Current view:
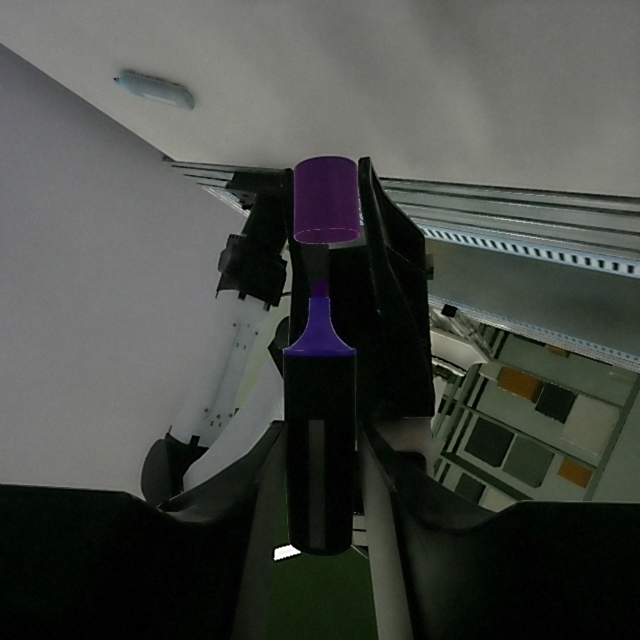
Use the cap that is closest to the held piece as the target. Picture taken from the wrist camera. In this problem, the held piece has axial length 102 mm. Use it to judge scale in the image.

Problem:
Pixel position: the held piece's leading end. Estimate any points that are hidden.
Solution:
(319,280)
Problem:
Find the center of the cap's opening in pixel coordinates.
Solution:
(327,236)
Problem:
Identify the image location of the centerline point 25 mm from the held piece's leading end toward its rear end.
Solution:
(319,346)
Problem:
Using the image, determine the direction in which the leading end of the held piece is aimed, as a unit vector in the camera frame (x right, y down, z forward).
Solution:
[0.00, -1.00, -0.01]
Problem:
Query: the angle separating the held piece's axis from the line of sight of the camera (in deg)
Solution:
85 deg
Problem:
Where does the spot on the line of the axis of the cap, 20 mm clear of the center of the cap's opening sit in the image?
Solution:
(328,284)
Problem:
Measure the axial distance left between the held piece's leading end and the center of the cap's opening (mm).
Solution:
19.9 mm
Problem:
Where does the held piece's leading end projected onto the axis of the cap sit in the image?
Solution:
(328,284)
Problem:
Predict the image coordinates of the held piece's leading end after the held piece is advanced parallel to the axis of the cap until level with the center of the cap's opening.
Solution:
(318,229)
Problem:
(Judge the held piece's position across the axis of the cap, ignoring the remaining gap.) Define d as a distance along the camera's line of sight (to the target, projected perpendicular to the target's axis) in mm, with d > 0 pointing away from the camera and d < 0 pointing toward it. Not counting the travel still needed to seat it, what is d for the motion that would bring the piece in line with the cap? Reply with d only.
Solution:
6.9
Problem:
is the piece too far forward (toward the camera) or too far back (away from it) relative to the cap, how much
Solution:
too far forward, 6.9 mm
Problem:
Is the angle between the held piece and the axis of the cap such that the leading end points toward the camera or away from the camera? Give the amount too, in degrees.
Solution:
Toward, 10 deg
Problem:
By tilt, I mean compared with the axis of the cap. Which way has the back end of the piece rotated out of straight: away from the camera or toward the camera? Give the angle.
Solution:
Away from the camera, 10°
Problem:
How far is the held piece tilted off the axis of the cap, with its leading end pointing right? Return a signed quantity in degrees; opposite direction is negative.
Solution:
1
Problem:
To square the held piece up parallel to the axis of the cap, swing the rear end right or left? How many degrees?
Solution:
Right, 1 deg
